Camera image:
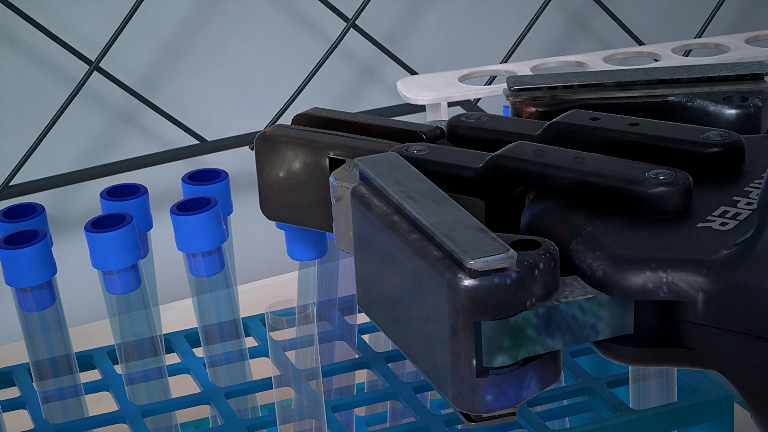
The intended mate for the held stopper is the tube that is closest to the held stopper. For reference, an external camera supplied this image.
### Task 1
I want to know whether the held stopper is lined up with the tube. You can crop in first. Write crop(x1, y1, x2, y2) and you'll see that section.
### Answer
crop(240, 200, 390, 350)
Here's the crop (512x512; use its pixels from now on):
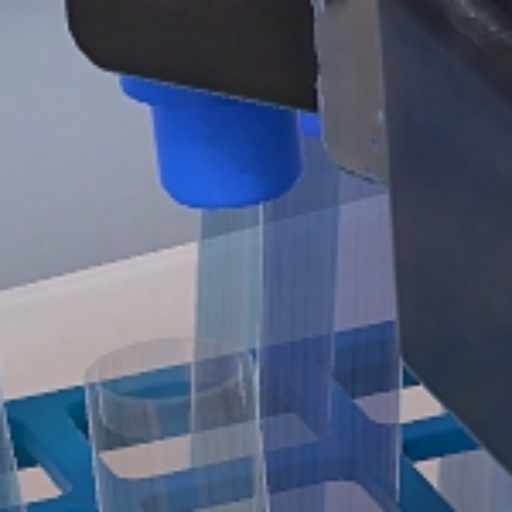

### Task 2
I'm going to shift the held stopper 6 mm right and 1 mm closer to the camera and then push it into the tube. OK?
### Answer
Not yet. That move goes the wrong way. Move the held stopper 6 mm left and 1 mm closer to the camera. Then slide it straight in.
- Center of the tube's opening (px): [168, 370]
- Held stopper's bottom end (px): [234, 185]
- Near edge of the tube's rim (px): [171, 398]
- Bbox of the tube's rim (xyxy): [96, 342, 240, 399]
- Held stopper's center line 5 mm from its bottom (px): [225, 117]
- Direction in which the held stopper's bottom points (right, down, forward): [0.11, 0.93, 0.34]
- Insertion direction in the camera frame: [0.08, 0.94, 0.34]
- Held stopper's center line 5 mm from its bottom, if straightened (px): [227, 117]
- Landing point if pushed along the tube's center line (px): [250, 355]
